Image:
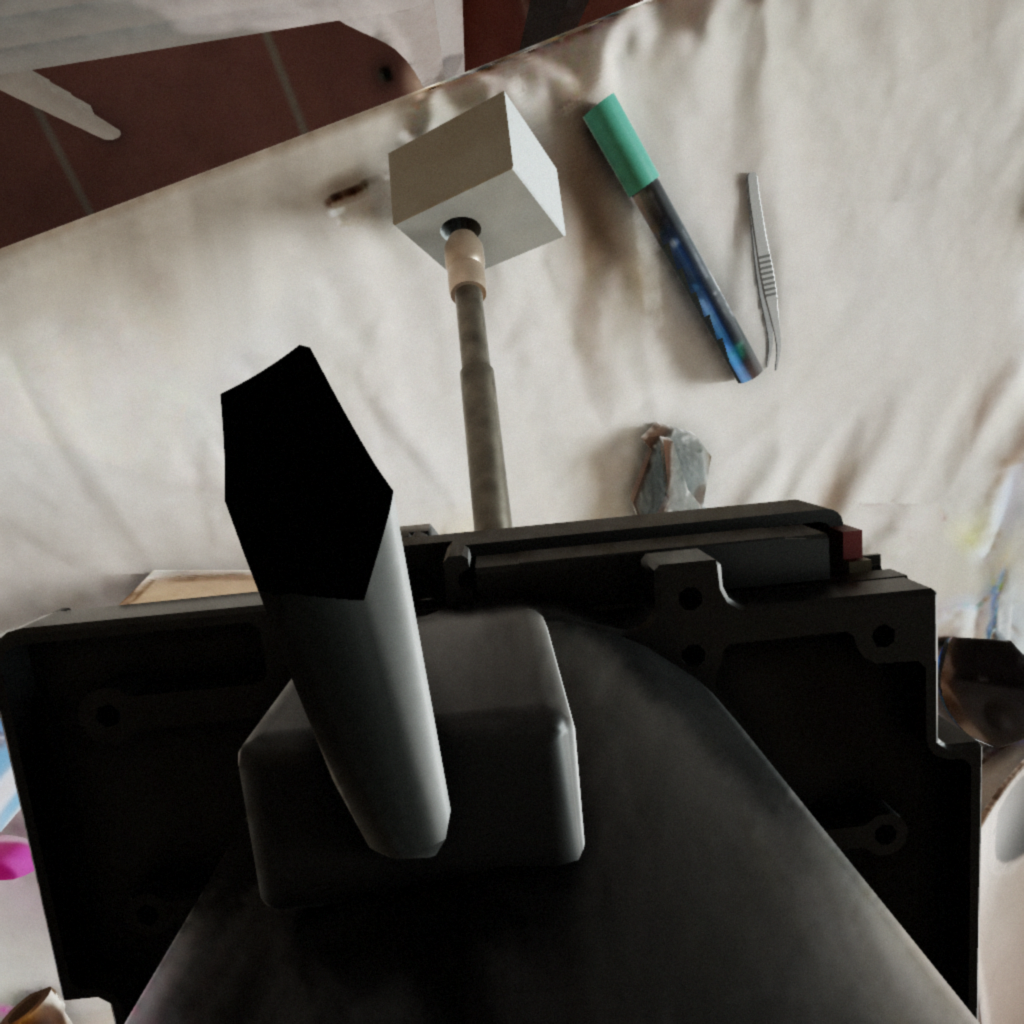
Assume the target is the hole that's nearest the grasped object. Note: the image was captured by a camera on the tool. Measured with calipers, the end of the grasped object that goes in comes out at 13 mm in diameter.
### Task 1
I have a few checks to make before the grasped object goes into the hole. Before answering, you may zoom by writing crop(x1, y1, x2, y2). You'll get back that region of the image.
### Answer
crop(330, 160, 540, 370)
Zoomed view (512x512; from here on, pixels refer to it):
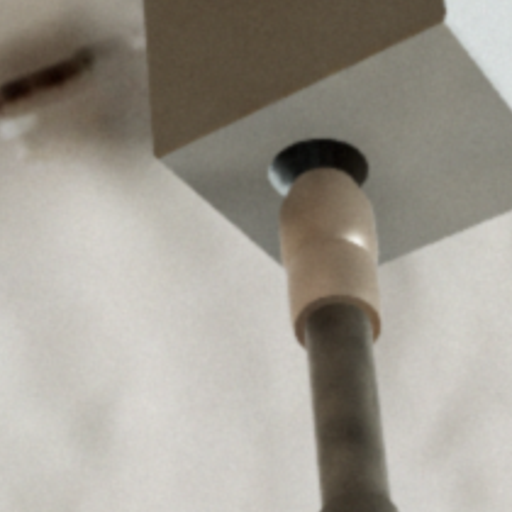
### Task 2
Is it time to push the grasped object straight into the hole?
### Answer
Not yet. Swing the grasped object's back end 13° away from the camera, pivoting on its leading end. Then guide it straight in.
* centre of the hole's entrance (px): [318, 172]
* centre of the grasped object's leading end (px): [323, 191]
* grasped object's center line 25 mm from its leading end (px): [337, 324]
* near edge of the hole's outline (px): [315, 138]
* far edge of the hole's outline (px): [321, 203]
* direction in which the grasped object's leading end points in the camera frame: [-0.11, -0.89, 0.45]
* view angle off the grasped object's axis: 41°
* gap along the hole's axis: 2.9 mm
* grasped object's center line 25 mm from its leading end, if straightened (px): [338, 351]
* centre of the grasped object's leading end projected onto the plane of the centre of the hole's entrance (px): [321, 173]
